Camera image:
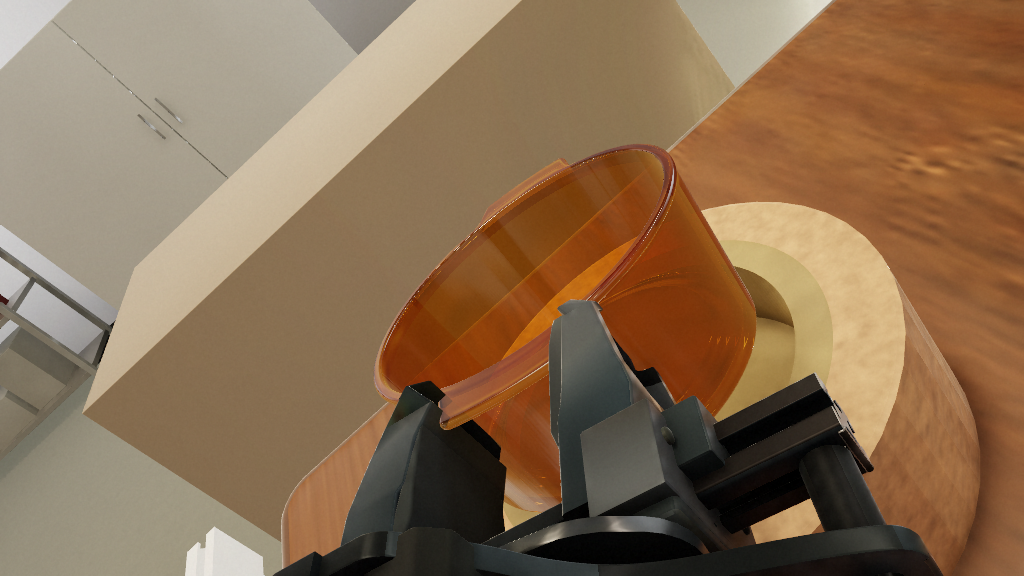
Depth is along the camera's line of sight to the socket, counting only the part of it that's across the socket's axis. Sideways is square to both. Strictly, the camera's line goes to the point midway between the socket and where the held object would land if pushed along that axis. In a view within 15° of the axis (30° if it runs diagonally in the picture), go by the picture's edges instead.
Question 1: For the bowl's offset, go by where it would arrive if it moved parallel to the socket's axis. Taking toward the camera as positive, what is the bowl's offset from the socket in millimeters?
9 mm

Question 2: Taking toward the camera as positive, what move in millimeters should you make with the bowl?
-9 mm

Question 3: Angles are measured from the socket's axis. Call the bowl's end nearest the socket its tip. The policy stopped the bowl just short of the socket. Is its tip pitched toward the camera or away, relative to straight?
Its tip is pitched toward the camera.

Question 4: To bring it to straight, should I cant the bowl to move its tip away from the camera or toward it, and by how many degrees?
Tip away from the camera, 7°

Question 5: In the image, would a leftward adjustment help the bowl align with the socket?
No

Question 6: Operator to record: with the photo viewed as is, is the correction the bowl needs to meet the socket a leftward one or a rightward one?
Rightward
